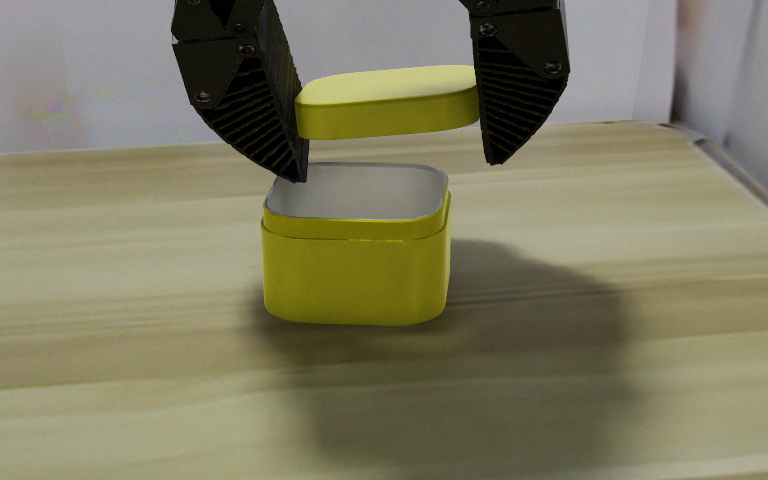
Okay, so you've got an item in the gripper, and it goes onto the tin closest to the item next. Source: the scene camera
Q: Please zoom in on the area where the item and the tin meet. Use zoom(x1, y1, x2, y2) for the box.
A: zoom(180, 0, 600, 420)
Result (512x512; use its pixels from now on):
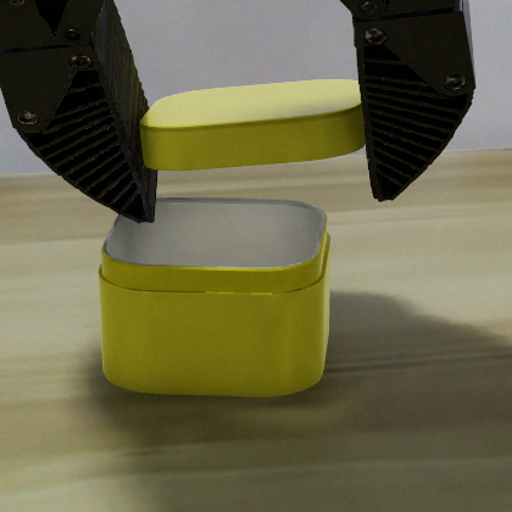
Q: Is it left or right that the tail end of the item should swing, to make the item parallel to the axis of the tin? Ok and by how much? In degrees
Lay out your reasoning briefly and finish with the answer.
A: Leading end at (258, 144)
10 mm back along its center line: (254, 105)
If it were straight, that would be at (258, 106)
The difference has a component of 3.6 px left
At about 3.95 px/mm, that's 3.6 / 3.95 = 0.9 mm
Its tail end leans asin(0.9 / 10) = 5° that way, so its leading end points right
So: right, 5°
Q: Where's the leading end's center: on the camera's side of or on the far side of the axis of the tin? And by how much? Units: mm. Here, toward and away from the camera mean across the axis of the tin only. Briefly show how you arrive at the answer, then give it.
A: Leading end at (258, 144), tin at (216, 230)
Gap along the axis ≈ 15.8 mm
Pushed straight on, it lands at (259, 203)
Its miss has a component of 27.1 px away from the camera
Scale that way ≈ 1.29 px/mm
Offset = 27.1 / 1.29 = 21.0 mm
So: far side, 21.0 mm
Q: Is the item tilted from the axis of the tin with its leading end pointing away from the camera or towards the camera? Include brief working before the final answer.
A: If it were straight, the item would be seen about 73° from end-on
It's seen about 79° from end-on
Its tail end leans 79 - 73 = 6° away from the camera, so its leading end points towards the camera
So: towards
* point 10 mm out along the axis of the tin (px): (216, 192)
